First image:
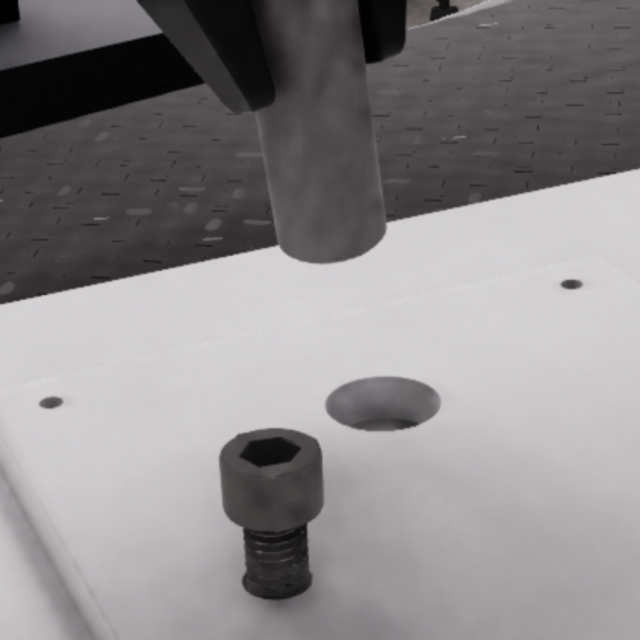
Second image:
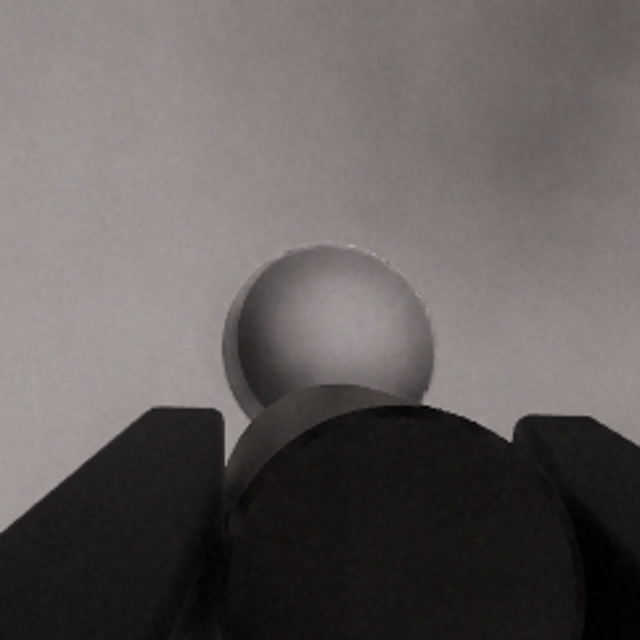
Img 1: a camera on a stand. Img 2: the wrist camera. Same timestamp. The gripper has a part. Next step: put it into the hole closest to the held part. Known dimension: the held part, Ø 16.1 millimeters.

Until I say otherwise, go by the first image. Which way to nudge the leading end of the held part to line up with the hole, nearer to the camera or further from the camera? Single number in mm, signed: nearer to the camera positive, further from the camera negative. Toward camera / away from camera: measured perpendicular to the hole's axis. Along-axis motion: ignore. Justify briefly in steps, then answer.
Leading end at [332, 235], hole at [383, 402]
Gap along the axis ≈ 25.3 mm
Pushed straight in, it lands at [338, 387]
Its miss has a component of 16.4 px further from the camera
Scale that way ≈ 3.09 px/mm
Offset = 16.4 / 3.09 = 5.3 mm
Answer: 5.3
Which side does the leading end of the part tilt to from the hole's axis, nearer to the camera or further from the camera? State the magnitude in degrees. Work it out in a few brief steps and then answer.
If it were straight, the part would be seen about 67° from end-on
It's seen about 58° from end-on
Its tail end leans 67 - 58 = 9° nearer to the camera, so its leading end points further from the camera
Answer: further, 9 degrees
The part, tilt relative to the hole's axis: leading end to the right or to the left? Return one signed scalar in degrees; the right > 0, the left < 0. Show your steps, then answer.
Leading end at [332, 235]
30 mm back along its center line: [304, 51]
If it were straight, that would be at [324, 36]
The difference has a component of 19.6 px to the left
At about 7.26 px/mm, that's 19.6 / 7.26 = 2.7 mm
Its tail end leans asin(2.7 / 30) = 5° that way, so its leading end points to the right
Answer: 5
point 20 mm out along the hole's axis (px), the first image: [379, 281]
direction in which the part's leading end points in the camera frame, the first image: [0.18, 0.77, 0.61]
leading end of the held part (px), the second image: [338, 501]
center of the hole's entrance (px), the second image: [327, 349]
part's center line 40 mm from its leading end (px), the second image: [385, 568]
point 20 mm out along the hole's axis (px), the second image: [298, 378]
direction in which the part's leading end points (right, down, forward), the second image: [0.01, 0.11, 0.99]
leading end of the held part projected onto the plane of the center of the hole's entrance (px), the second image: [369, 445]
